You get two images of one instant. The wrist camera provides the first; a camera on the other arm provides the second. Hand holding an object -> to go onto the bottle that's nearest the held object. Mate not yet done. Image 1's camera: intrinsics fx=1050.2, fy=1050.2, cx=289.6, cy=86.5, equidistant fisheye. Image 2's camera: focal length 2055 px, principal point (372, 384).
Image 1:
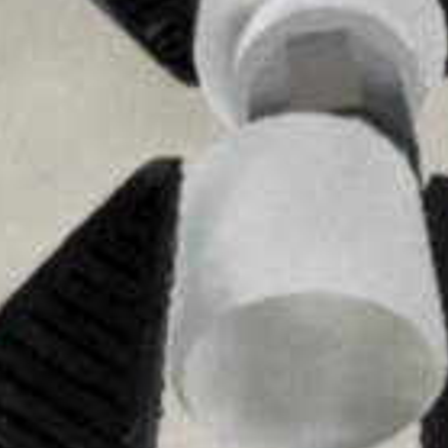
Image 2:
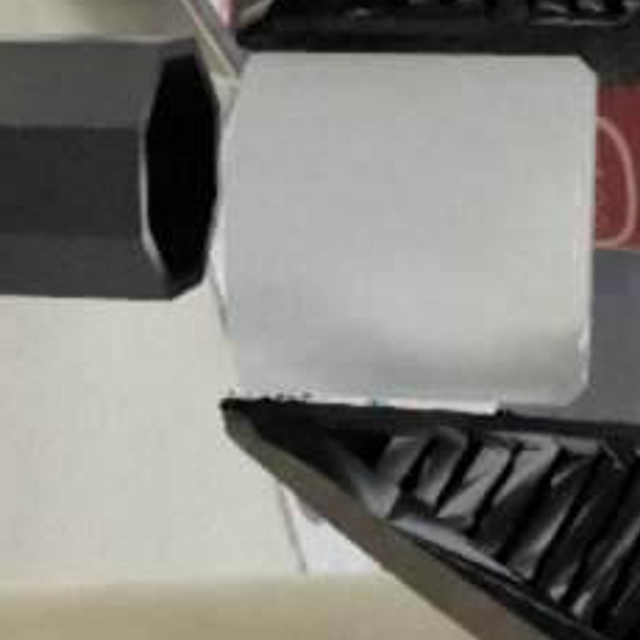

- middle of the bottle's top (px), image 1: (336, 184)
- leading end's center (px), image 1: (301, 212)
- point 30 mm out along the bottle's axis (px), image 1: (355, 343)
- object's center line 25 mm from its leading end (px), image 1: (309, 373)
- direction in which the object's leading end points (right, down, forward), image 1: [-0.02, -0.52, 0.85]
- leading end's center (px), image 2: (256, 224)
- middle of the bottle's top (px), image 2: (182, 167)
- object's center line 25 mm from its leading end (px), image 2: (573, 232)
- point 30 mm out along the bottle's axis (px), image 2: (556, 175)
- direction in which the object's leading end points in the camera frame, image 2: [-0.99, -0.03, 0.12]
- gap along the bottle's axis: 6 mm
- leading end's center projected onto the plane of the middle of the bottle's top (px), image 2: (181, 223)
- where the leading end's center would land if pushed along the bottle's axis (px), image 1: (300, 184)
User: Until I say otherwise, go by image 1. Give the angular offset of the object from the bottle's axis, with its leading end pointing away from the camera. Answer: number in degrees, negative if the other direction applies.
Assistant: -6
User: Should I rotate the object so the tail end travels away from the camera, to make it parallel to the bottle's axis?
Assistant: no
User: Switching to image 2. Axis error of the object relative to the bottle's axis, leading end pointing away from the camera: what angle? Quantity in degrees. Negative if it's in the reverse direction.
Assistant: -6
